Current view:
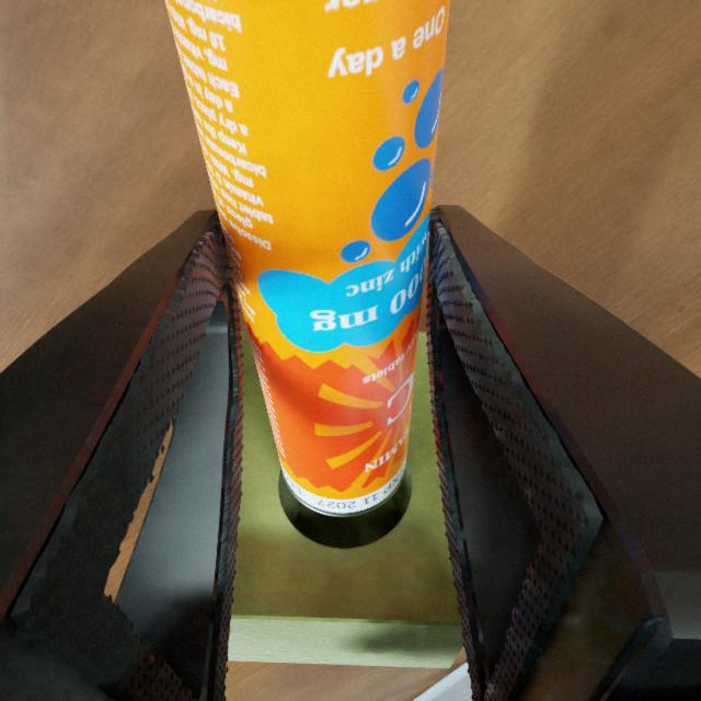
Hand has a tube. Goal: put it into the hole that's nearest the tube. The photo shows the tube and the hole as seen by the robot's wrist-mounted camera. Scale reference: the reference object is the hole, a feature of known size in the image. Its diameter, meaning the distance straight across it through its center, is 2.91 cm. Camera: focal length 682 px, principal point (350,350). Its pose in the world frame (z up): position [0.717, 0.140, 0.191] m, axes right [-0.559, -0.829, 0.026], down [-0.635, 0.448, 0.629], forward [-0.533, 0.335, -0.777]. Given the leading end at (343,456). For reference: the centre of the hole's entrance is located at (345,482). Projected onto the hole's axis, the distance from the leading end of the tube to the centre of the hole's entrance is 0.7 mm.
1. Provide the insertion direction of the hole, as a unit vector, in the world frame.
[-0.81, 0.51, -0.30]
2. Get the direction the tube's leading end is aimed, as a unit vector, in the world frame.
[-0.82, 0.51, -0.27]
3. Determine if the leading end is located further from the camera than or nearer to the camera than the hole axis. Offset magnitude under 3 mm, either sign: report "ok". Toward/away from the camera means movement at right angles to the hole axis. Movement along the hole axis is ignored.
further
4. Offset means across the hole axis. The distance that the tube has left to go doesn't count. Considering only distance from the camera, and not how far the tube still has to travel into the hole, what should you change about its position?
Move it closer to the camera
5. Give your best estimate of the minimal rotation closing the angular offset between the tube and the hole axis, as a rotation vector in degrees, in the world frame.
[-1, -1, 0]
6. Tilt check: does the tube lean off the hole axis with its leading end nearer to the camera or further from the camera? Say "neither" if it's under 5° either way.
neither
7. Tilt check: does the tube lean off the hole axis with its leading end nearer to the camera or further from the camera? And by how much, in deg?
nearer, 1°
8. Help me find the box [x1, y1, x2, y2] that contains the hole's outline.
[278, 422, 412, 548]
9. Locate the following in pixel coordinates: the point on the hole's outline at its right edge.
(411,476)
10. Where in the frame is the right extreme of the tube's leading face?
(406,451)
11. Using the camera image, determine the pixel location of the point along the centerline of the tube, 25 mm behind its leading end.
(339,398)
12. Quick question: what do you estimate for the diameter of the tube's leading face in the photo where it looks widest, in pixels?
127 px
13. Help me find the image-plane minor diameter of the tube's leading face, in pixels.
115 px
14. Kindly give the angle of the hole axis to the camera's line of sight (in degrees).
23°
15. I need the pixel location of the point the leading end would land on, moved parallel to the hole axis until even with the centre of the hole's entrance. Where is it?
(343,458)
